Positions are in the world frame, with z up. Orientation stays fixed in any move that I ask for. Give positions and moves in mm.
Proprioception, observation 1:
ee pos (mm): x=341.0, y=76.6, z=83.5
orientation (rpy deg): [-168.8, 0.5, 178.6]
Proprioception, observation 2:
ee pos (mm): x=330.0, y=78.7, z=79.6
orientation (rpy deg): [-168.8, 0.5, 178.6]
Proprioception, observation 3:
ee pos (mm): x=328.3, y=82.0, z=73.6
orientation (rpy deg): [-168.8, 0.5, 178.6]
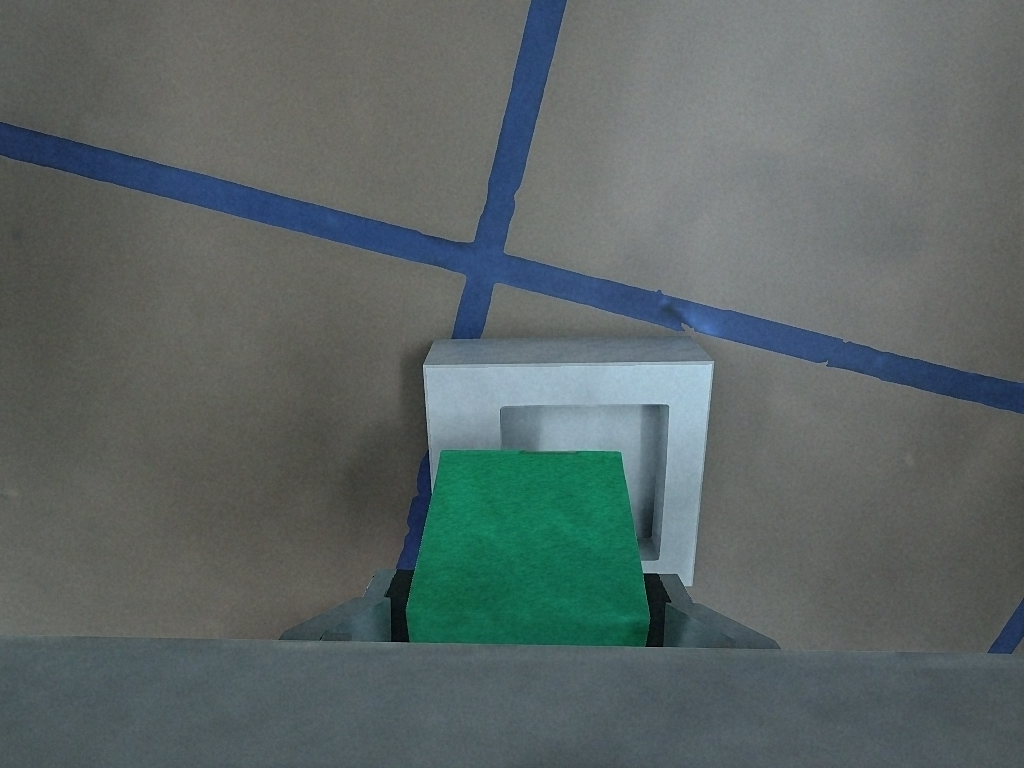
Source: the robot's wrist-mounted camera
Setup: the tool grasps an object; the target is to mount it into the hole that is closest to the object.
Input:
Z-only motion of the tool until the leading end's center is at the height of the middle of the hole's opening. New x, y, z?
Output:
x=328.3, y=82.0, z=47.0

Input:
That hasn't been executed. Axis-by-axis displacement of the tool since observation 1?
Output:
x=-12.7, y=5.4, z=-9.9
